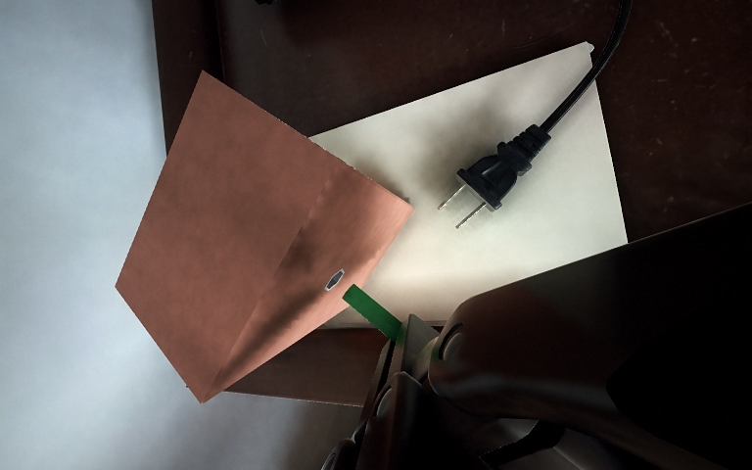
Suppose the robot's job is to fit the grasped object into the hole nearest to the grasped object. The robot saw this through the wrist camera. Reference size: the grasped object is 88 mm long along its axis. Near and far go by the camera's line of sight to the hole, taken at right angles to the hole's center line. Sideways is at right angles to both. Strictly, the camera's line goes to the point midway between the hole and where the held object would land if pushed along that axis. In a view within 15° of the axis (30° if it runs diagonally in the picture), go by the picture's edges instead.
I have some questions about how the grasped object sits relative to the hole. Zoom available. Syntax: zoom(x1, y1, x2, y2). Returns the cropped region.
zoom(320, 250, 440, 370)
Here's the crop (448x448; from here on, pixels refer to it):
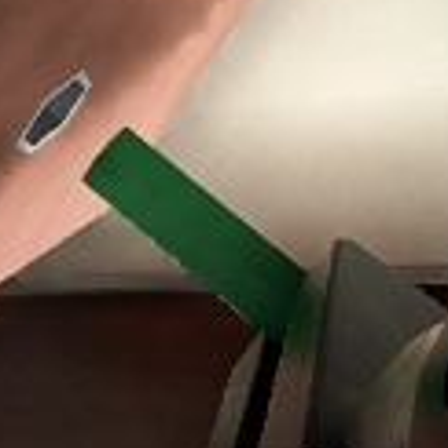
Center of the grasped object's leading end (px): [103, 153]
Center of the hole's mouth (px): [55, 112]
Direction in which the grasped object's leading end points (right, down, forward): [-0.78, -0.59, 0.18]
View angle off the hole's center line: 73°
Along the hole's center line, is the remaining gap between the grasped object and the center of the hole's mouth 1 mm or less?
No
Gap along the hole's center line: 6 mm
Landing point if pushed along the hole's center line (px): [59, 116]
